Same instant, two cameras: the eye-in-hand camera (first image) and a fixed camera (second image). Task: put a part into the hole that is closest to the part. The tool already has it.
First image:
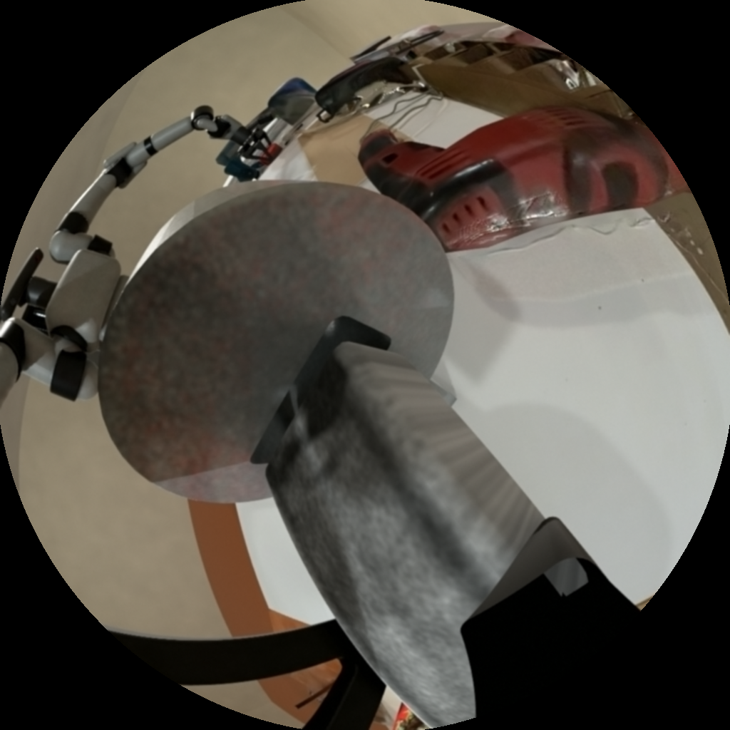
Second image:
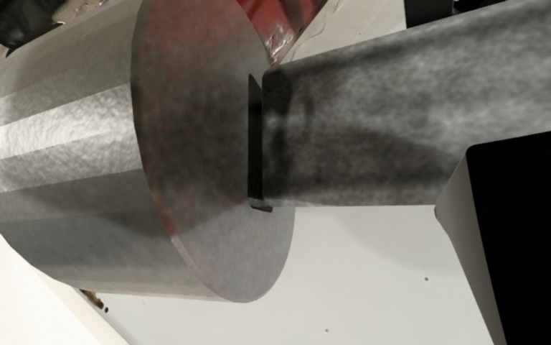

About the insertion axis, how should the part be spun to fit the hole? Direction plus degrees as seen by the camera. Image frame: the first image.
CW 7°
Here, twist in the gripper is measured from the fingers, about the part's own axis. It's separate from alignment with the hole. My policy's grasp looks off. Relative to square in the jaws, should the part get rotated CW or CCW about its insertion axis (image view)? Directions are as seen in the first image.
CW
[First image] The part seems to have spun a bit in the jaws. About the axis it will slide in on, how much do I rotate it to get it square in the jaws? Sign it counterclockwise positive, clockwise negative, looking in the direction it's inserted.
-7°
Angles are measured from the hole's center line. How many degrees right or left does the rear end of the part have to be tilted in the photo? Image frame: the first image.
5° right.
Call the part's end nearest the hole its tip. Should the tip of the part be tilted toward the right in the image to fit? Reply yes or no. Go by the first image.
no
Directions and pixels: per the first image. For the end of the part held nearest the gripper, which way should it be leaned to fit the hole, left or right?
right
